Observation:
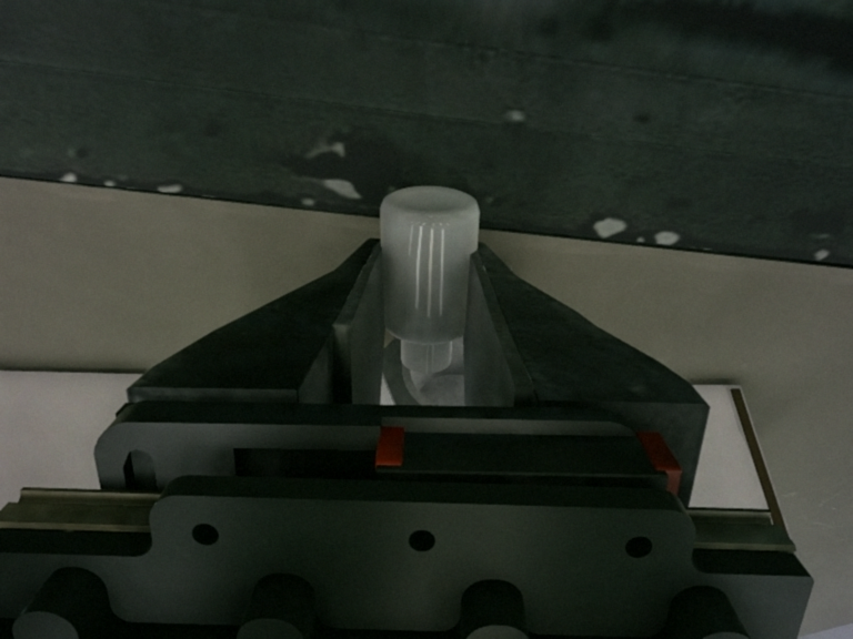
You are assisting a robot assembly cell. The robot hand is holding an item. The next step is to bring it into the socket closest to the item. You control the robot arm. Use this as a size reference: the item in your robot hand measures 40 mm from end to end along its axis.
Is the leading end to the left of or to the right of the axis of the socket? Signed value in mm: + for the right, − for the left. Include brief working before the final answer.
Leading end at (426, 359), socket at (458, 368)
Gap along the axis ≈ 7.0 mm
Pushed straight in, it lands at (426, 373)
Its miss has a component of 32.5 px to the left
Scale that way ≈ 4.02 px/mm
Offset = 32.5 / 4.02 = 8.1 mm
Answer: -8.1
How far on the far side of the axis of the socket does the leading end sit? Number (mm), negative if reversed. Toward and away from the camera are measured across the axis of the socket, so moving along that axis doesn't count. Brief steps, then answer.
Leading end at (426, 359), socket at (458, 368)
Gap along the axis ≈ 7.0 mm
Pushed straight in, it lands at (426, 373)
Its miss has a component of 7.5 px nearer to the camera
Scale that way ≈ 3.49 px/mm
Offset = 7.5 / 3.49 = 2.1 mm
Answer: -2.1
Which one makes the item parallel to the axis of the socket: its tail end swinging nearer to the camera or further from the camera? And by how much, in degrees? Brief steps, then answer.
If it were straight, the item would be seen about 31° from end-on
It's seen about 57° from end-on
Its tail end leans 57 - 31 = 26° further from the camera, so its leading end points nearer to the camera
Answer: nearer, 26 degrees
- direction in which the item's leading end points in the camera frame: [-0.02, 0.87, 0.50]
